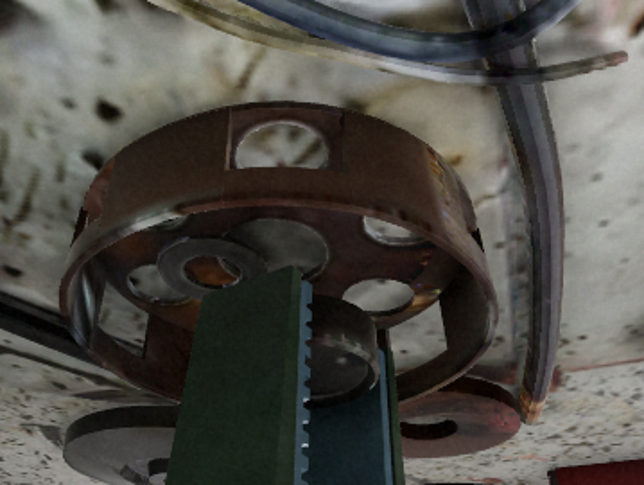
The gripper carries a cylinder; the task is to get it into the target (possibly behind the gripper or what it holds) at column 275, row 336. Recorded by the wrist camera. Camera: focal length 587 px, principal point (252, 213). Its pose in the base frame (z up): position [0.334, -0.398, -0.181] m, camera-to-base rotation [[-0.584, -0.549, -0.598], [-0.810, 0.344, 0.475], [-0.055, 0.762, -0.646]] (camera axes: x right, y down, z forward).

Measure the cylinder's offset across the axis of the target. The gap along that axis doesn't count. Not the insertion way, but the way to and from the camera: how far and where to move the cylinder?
4 mm farther from the camera
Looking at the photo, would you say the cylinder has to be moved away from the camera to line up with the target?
Yes
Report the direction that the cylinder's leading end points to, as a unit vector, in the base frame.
[0.00, 0.00, -1.00]
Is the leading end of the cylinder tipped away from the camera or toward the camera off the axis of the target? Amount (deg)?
0°
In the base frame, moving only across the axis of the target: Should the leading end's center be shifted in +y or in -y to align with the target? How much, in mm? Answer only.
+y, 8 mm
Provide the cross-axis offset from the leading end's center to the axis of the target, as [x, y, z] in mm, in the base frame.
[0.0, 7.5, 0.0]
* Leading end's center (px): (302, 331)
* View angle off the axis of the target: 61°
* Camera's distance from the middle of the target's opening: 14.1 cm
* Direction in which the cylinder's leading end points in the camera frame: [0.05, -0.76, 0.65]
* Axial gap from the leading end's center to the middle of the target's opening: 1 mm
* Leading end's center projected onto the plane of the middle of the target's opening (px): (302, 328)
